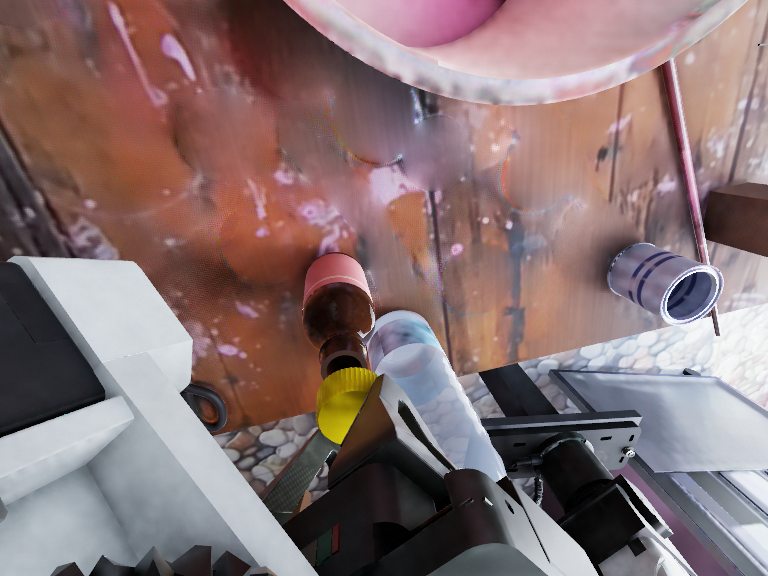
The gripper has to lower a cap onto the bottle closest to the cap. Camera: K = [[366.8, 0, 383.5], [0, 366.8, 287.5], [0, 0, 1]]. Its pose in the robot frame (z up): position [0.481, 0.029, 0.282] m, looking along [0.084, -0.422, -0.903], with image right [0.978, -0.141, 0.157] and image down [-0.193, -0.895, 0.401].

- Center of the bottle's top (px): (344, 370)
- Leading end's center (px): (352, 396)
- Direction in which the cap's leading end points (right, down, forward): [-0.13, -0.40, 0.91]
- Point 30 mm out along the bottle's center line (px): (348, 409)
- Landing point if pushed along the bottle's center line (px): (347, 353)
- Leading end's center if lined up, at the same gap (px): (348, 414)
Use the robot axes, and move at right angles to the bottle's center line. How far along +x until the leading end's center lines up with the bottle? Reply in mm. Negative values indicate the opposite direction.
-3
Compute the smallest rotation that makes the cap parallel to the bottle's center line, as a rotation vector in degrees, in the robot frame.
[0, 2, 0]
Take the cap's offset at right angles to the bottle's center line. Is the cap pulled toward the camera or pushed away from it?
pulled
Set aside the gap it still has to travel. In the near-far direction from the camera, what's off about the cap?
It's too near the camera.
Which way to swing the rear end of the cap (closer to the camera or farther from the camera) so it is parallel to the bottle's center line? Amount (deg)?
0 deg
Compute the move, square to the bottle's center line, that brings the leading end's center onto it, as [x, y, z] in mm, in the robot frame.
[-3.4, -9.9, 0.0]
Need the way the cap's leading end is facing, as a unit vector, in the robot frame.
[0.03, -0.01, -1.00]
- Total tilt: 2 deg
